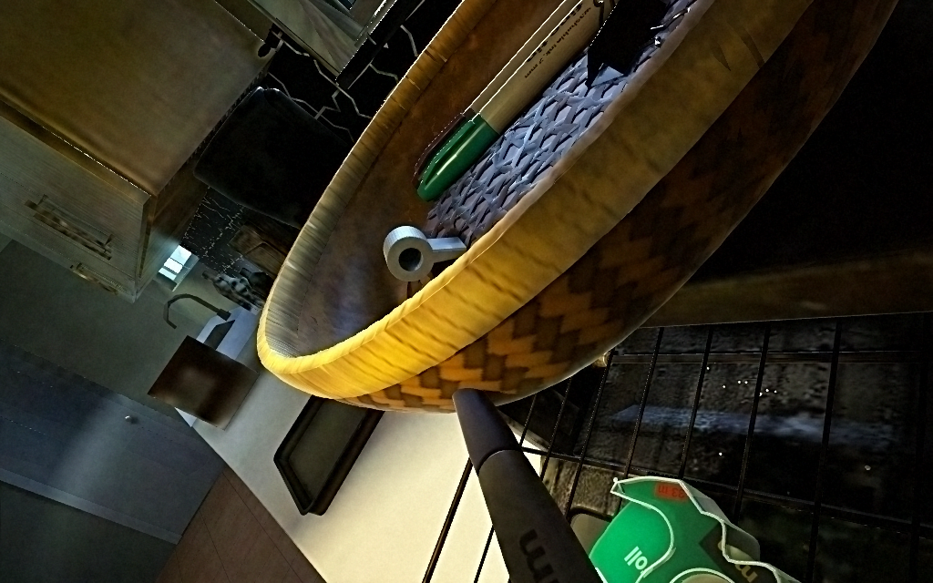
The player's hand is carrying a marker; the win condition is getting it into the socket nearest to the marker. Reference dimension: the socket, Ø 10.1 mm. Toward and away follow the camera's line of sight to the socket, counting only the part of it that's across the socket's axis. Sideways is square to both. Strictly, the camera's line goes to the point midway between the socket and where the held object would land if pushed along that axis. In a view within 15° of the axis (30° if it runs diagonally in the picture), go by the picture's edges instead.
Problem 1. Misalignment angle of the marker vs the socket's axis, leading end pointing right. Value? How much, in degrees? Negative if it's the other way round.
-1.0
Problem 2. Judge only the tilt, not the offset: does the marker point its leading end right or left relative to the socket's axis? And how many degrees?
left, 1.0°
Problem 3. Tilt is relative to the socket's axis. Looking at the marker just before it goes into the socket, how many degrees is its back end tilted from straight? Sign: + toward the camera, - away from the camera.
-2.0°
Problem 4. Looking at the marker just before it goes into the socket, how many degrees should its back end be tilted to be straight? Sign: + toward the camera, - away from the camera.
+2.0°
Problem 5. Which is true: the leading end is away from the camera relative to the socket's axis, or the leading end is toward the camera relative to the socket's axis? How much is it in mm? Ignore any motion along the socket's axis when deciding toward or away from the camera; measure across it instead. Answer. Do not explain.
toward, 4.0 mm
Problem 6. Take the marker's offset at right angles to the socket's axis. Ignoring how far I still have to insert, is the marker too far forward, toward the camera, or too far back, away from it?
It's too far forward.
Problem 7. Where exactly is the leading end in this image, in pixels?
[467, 392]
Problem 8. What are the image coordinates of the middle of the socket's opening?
[410, 259]
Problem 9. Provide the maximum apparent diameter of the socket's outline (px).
25 px
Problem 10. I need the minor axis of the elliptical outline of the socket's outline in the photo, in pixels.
23 px
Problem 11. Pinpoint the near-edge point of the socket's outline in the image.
[406, 248]
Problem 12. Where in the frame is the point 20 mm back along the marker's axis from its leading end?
[494, 451]
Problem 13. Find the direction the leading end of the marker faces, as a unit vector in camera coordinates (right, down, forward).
[-0.26, -0.39, 0.88]
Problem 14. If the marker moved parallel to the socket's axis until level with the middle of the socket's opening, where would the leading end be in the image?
[406, 251]
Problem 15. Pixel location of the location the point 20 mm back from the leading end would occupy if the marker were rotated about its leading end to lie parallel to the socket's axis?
[491, 449]
